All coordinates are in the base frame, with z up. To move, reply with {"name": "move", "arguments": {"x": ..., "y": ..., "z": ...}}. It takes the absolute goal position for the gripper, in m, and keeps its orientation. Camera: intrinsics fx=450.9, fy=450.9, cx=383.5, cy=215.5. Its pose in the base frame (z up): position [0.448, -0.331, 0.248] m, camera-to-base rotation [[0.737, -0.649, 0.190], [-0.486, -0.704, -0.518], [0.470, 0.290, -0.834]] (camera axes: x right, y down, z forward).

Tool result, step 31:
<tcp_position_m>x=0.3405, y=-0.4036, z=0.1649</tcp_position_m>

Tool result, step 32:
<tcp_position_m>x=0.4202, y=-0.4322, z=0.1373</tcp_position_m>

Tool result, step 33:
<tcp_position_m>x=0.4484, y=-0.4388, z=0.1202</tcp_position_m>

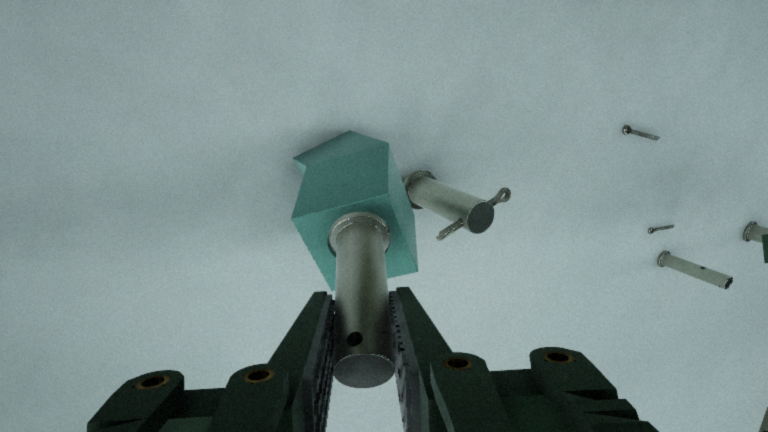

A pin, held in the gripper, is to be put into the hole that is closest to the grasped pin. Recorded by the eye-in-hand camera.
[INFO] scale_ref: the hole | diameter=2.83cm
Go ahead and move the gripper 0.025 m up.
{"name": "move", "arguments": {"x": 0.4484, "y": -0.4388, "z": 0.1452}}
